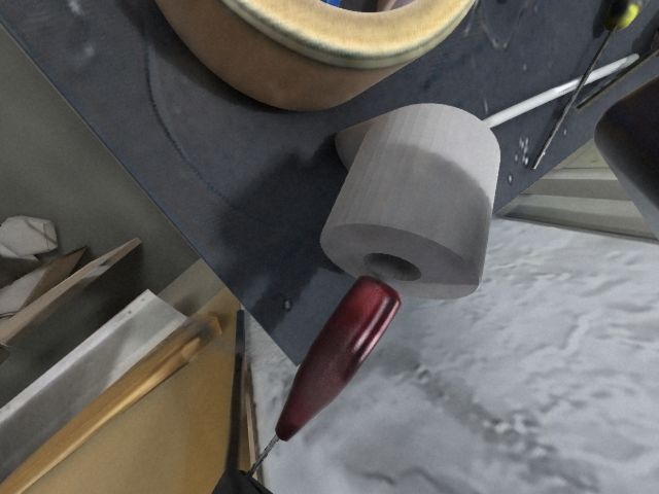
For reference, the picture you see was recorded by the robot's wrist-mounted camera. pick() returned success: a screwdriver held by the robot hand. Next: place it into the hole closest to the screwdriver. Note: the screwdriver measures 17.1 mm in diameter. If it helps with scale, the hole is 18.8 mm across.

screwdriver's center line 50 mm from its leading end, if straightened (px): [329, 463]
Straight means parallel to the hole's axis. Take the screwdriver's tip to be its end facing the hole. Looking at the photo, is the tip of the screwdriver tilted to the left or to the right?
To the right.
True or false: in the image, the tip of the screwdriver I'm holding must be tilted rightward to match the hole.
False
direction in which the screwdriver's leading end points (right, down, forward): [0.58, -0.82, 0.03]
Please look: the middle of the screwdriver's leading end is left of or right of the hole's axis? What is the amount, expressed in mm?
left, 0.4 mm
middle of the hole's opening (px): [391, 267]
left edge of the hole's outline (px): [362, 259]
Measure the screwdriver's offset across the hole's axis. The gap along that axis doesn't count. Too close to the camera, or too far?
Too far.
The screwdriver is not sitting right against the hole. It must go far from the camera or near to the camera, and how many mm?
Near to the camera, by 2.9 mm.
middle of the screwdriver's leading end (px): [385, 283]
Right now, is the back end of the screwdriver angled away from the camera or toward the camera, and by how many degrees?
Away from the camera, 16 degrees
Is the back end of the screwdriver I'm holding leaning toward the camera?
No.
